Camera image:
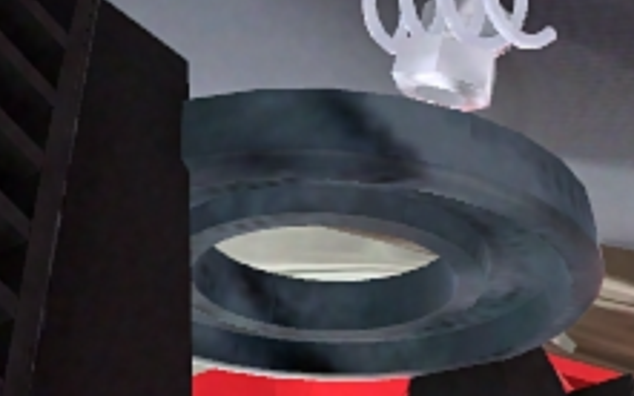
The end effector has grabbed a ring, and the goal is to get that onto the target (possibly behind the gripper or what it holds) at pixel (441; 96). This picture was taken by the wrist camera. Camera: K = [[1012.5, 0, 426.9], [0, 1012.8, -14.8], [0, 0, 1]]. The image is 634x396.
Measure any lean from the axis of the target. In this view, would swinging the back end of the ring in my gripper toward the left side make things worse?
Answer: No

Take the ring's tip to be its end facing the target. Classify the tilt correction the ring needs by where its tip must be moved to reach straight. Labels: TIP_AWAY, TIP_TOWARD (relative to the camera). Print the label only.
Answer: TIP_TOWARD

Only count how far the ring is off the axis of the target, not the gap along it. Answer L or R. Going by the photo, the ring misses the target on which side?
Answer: L
